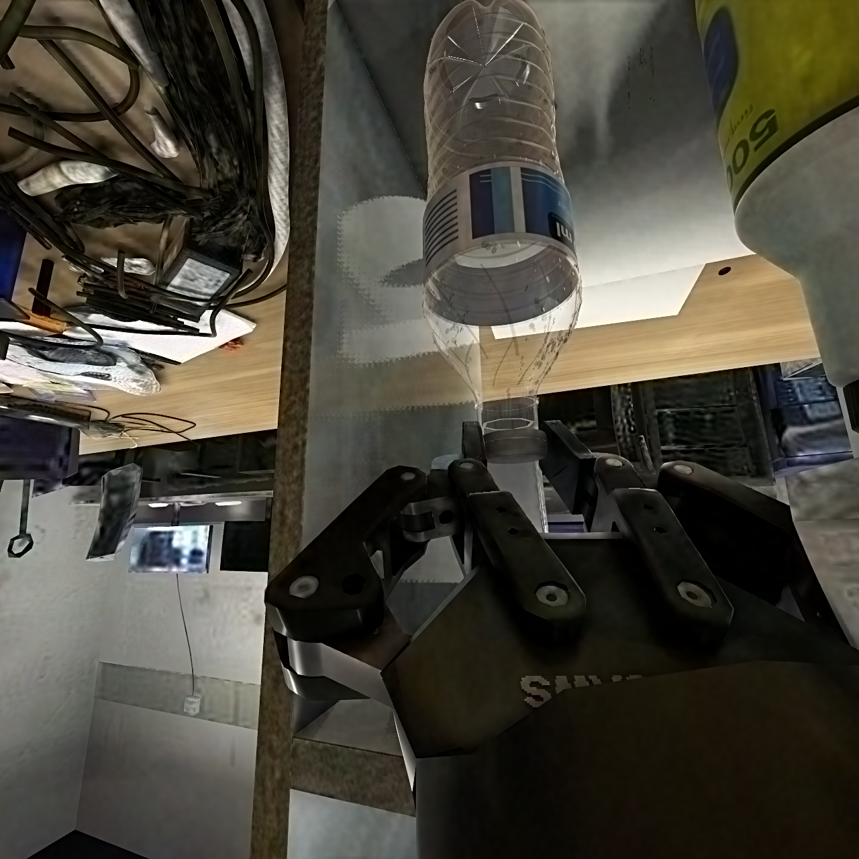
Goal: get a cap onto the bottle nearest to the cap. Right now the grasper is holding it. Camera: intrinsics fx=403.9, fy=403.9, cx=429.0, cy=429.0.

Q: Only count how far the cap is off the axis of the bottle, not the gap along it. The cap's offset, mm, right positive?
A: 1.7 mm

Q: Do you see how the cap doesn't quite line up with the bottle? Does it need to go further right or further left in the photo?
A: It needs to go further left.

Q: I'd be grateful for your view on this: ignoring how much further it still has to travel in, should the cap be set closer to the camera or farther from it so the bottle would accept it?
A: closer

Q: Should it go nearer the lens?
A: Yes

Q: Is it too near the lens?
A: No
